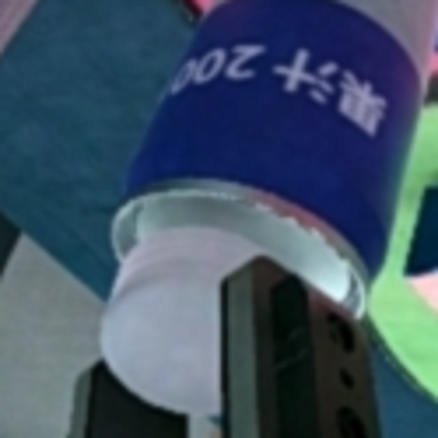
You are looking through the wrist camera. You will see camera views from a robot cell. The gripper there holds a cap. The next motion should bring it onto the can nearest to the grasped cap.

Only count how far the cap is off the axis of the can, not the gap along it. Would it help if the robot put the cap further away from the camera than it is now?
Yes

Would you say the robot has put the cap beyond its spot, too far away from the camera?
No

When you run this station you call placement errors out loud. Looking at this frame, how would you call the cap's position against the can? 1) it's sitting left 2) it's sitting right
1

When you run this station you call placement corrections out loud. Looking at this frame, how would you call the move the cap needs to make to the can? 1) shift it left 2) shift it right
2

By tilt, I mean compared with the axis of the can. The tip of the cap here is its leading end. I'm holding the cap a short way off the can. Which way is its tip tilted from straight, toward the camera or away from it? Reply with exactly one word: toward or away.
away

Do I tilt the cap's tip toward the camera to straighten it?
Yes.

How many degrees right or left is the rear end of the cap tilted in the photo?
5° right.

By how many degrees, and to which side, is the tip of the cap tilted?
5° to the left

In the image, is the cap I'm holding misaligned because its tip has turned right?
No
